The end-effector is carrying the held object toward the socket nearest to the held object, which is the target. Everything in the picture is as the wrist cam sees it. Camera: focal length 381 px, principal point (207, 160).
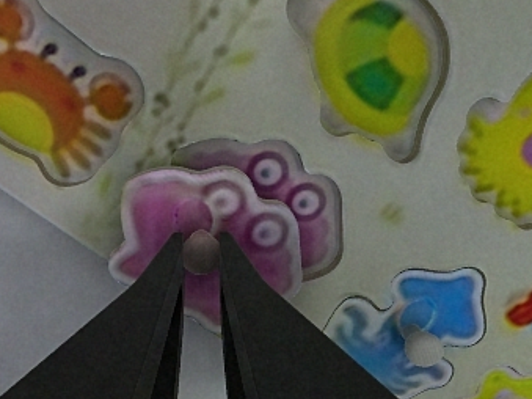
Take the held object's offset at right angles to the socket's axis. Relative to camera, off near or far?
Far
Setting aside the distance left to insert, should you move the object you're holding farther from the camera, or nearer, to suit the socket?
Nearer
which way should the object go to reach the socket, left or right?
right
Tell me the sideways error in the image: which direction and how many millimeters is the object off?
Left, 16 mm
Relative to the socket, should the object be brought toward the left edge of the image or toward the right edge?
It should be brought toward the right edge.
